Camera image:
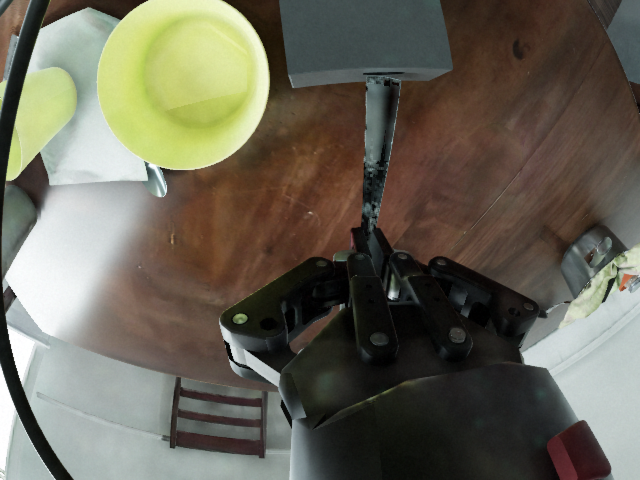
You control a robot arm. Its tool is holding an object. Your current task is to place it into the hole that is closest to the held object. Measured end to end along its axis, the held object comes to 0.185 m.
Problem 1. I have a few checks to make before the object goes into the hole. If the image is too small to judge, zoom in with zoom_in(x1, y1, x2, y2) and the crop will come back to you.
zoom_in(320, 30, 470, 180)
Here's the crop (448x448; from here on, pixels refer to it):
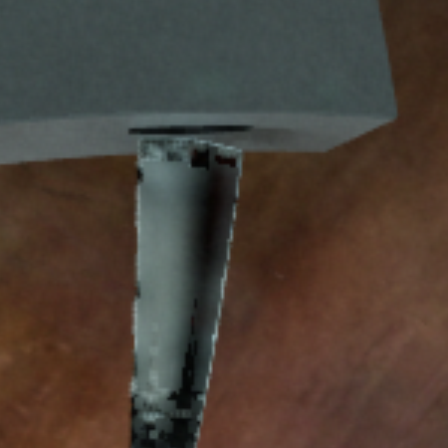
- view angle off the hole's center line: 77 deg

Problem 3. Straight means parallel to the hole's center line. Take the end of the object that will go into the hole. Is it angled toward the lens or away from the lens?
Toward the lens
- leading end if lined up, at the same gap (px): (190, 140)
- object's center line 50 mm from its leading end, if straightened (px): (220, 423)

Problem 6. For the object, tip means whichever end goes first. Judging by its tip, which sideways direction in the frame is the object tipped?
Right

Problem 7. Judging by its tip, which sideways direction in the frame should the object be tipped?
Left
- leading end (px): (190, 138)
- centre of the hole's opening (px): (189, 130)

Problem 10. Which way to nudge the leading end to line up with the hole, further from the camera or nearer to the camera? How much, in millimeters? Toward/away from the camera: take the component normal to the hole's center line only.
Hard to tell from this view: probably between 7 mm nearer and 4 mm further. I'd look again from closer, or from another side.
